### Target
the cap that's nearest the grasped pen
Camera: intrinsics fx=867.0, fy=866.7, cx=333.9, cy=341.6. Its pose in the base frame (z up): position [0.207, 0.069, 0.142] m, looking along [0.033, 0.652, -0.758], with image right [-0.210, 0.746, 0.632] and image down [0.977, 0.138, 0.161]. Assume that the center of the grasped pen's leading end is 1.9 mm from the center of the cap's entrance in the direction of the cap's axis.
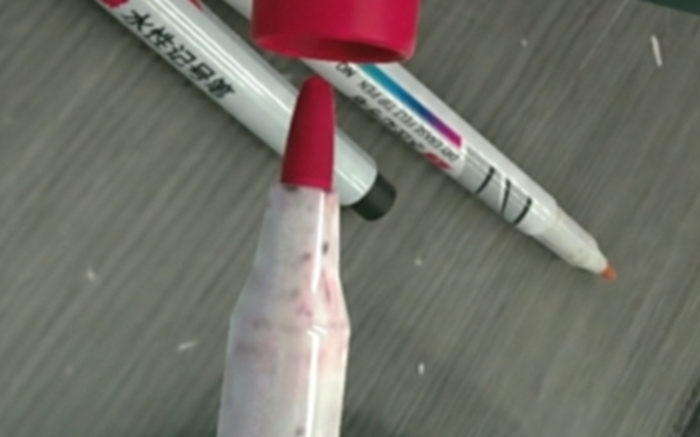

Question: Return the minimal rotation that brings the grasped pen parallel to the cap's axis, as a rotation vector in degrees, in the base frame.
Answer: [0, -1, 1]
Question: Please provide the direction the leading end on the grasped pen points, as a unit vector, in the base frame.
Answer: [-0.99, -0.16, 0.05]
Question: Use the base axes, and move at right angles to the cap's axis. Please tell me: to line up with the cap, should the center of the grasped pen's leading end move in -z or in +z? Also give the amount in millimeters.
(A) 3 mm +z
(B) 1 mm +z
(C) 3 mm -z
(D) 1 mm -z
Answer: D
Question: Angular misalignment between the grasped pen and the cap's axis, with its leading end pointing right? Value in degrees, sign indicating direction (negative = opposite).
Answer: 1
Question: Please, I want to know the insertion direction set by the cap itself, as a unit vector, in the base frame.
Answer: [-0.98, -0.18, 0.03]
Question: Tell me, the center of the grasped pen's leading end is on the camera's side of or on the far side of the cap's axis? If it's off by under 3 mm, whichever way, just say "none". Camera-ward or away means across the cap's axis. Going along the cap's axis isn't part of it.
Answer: none
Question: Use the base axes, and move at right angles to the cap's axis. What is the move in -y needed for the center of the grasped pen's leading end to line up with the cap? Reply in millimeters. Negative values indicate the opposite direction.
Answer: -2
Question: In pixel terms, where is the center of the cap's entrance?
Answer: (331, 50)
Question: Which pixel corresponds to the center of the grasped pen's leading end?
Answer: (318, 76)
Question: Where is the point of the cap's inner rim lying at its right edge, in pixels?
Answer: (399, 57)
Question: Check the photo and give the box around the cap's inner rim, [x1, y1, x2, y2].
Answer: [262, 37, 399, 62]
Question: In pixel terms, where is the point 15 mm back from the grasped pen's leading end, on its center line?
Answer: (292, 306)
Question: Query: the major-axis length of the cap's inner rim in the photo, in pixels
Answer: 138
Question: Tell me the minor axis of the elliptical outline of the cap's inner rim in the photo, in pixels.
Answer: 22
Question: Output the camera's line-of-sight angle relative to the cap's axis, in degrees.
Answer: 81
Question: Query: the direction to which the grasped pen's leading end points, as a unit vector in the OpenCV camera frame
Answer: [0.12, -0.98, -0.17]
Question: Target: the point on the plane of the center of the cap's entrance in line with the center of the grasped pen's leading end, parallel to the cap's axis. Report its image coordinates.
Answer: (320, 44)
